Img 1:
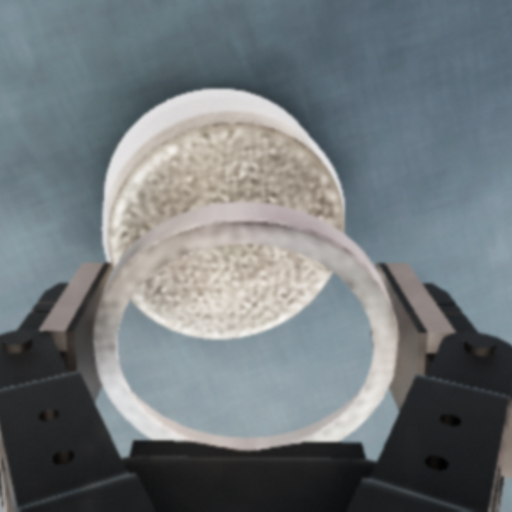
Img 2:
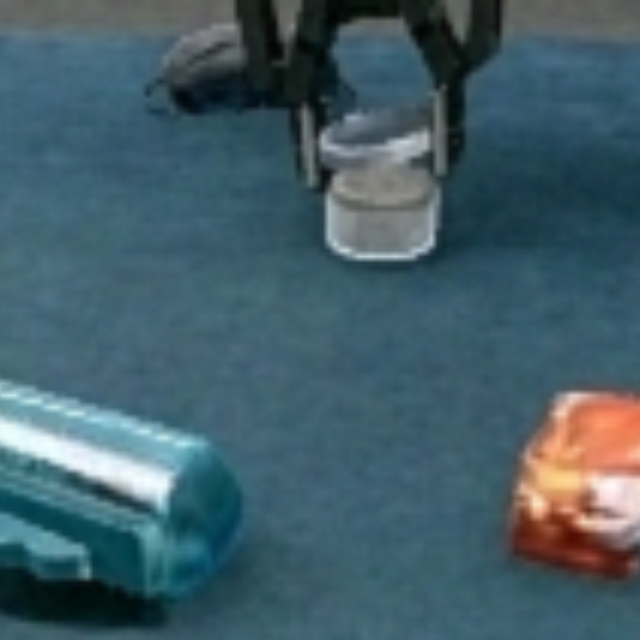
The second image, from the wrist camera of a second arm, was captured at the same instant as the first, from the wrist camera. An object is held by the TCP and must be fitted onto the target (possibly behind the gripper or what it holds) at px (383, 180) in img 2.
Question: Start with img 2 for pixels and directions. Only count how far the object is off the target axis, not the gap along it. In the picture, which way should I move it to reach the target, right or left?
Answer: right
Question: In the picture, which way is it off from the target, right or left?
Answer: left
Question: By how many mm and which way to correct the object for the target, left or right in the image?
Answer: 3.0 mm right
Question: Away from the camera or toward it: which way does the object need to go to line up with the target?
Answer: away
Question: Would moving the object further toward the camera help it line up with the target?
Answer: No
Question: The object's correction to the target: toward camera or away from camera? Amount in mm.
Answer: Away from camera, 12.3 mm.
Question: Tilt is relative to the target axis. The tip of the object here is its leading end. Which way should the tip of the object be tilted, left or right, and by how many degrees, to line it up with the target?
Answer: Left, 9.5 degrees
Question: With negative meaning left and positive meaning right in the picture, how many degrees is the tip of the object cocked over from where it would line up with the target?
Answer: 9.5°
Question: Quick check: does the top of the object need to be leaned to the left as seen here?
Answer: No.
